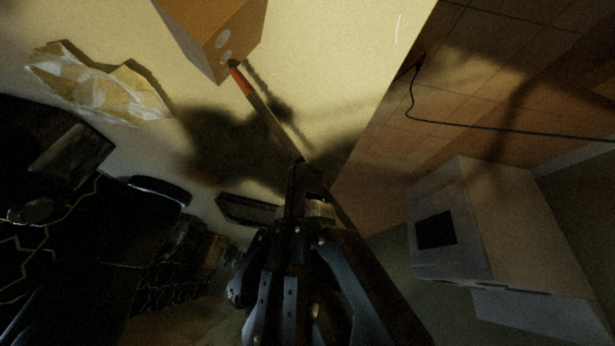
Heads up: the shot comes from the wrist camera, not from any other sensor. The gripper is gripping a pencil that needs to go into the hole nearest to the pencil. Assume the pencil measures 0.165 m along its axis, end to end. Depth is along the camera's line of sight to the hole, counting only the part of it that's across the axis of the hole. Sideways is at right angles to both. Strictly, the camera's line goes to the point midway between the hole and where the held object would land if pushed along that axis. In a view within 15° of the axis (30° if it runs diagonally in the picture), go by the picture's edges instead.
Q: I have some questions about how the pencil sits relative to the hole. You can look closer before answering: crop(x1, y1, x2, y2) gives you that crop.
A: crop(170, 30, 270, 130)
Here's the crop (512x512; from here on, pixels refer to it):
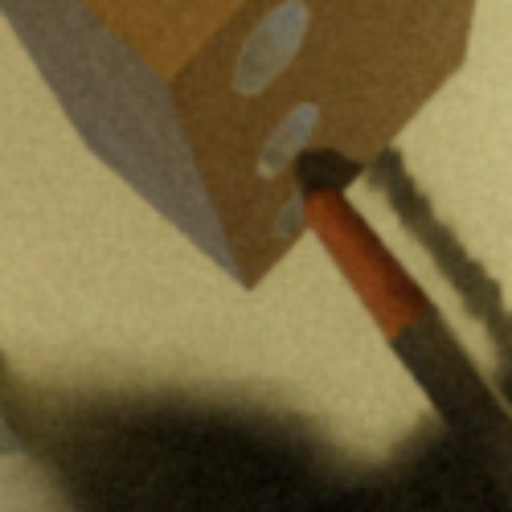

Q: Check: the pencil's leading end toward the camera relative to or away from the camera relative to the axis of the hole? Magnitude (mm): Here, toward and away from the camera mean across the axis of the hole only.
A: toward, 2.3 mm

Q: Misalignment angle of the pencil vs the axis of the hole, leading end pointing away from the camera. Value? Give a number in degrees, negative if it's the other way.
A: -1

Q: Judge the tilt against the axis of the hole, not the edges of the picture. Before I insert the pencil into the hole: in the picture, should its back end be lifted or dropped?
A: Lifted

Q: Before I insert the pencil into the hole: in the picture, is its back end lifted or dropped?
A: Dropped
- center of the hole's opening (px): [287, 141]
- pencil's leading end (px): [300, 176]
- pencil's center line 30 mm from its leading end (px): [476, 410]
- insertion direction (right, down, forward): [-0.71, -0.62, -0.35]
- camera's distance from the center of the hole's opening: 13.2 cm
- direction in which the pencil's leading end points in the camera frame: [-0.56, -0.73, -0.39]
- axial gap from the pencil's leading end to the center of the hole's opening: 3.6 mm
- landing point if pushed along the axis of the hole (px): [272, 148]
